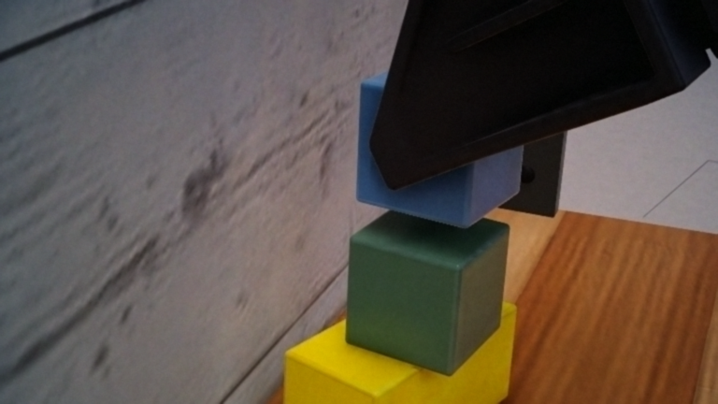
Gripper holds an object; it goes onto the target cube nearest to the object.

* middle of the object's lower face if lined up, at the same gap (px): (433, 199)
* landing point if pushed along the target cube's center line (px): (436, 227)
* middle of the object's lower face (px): (438, 198)
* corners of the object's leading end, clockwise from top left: (353, 202), (413, 169), (520, 193), (467, 231)
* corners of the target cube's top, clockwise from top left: (347, 235), (405, 195), (512, 222), (460, 267)

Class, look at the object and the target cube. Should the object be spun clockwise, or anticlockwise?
anticlockwise

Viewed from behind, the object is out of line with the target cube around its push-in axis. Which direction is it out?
Clockwise

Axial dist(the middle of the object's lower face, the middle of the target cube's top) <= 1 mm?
no
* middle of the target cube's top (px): (431, 229)

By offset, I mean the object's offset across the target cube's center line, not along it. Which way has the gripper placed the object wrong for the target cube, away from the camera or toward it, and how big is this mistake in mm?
Away from the camera, 1 mm.

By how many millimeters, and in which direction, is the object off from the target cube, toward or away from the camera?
1 mm away from the camera

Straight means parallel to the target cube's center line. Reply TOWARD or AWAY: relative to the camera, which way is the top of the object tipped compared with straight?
AWAY

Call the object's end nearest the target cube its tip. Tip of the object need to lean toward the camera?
No
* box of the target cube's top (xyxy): [347, 195, 512, 267]
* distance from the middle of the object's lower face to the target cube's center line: 2 mm
